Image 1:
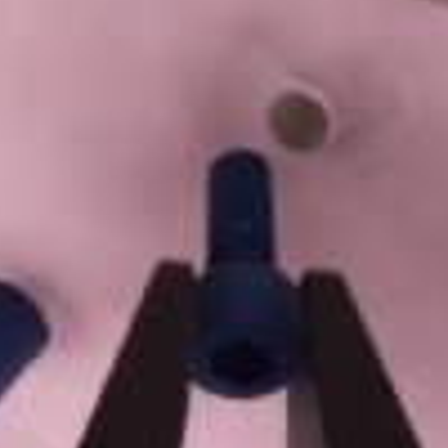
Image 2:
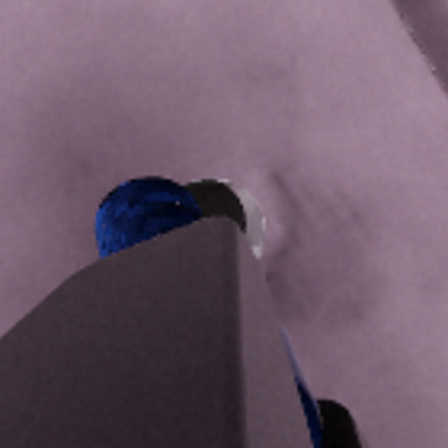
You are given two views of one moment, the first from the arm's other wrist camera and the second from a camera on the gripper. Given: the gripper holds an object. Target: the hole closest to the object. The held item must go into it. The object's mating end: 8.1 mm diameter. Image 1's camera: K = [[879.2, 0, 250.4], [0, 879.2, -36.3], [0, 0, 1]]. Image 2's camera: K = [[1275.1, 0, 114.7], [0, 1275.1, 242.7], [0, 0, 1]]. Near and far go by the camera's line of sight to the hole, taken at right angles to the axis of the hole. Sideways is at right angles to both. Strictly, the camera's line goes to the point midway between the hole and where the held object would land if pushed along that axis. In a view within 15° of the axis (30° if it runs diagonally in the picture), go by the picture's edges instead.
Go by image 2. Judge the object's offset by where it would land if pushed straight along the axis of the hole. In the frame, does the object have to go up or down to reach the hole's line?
It has to go down in the frame.

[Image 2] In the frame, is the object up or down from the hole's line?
It's up from the line in the frame.

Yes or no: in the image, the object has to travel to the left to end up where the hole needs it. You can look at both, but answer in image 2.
No

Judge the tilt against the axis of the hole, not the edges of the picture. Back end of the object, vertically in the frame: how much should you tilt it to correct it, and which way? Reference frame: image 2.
25°, up

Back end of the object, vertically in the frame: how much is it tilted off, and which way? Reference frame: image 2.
25°, down

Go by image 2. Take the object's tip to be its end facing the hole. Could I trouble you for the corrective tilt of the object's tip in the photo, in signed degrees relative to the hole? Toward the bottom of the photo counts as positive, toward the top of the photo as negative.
+25°
